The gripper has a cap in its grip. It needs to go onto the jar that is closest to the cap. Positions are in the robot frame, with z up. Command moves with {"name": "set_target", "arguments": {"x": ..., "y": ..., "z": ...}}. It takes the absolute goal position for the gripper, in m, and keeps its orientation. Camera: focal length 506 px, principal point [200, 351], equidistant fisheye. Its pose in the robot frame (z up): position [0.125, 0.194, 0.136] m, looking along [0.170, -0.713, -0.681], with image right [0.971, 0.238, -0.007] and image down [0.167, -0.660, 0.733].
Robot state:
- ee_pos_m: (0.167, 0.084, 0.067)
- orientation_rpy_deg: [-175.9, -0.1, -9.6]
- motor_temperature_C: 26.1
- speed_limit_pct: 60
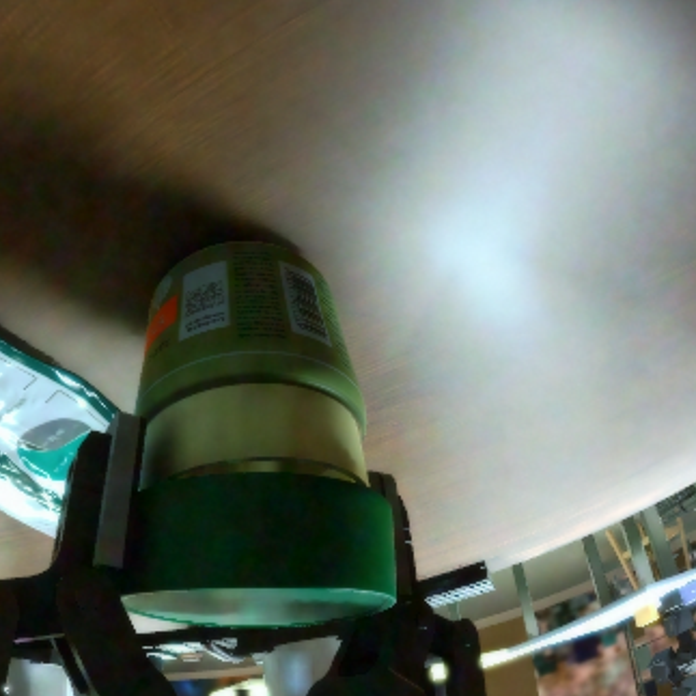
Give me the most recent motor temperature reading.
26.1 C

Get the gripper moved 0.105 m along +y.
{"name": "set_target", "arguments": {"x": 0.167, "y": 0.189, "z": 0.067}}
